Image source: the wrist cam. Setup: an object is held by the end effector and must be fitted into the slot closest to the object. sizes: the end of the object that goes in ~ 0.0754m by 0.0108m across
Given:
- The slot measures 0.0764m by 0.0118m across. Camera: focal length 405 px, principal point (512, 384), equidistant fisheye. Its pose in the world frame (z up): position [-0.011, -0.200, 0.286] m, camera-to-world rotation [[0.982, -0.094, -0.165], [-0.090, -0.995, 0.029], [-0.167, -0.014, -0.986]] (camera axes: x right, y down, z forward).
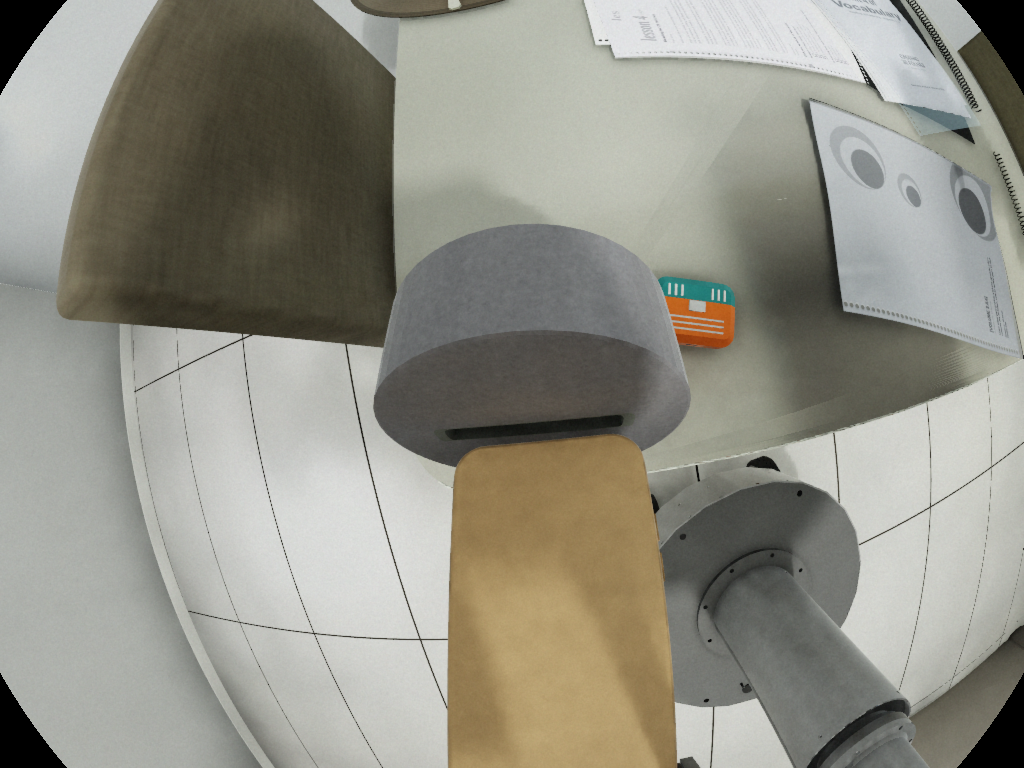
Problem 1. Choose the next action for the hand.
Swing the object's rear end 6° farther from the camera, pivoting on its leading end. Move the object 5.6 mm left and 2.7 mm farther from the camera. Then push it straight in.
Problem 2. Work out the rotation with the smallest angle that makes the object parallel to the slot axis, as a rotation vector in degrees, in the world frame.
[6, -1, -2]
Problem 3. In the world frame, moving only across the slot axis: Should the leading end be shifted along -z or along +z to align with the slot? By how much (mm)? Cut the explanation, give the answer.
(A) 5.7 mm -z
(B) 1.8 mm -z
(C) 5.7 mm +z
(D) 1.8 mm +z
B
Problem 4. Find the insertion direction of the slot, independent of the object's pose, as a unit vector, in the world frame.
[-0.01, 0.87, -0.48]
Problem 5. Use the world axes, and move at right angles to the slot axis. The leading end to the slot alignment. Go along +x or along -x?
-x
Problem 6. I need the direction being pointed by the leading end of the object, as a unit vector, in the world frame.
[-0.04, 0.82, -0.57]
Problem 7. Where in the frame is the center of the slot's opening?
(532, 428)
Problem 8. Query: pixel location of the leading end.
(547, 443)
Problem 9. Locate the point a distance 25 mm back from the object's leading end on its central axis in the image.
(550, 501)
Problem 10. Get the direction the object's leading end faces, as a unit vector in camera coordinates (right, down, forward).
[-0.02, -0.81, 0.59]
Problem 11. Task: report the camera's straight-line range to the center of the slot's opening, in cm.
17.1 cm
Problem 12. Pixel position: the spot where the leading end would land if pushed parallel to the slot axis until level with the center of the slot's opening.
(546, 425)
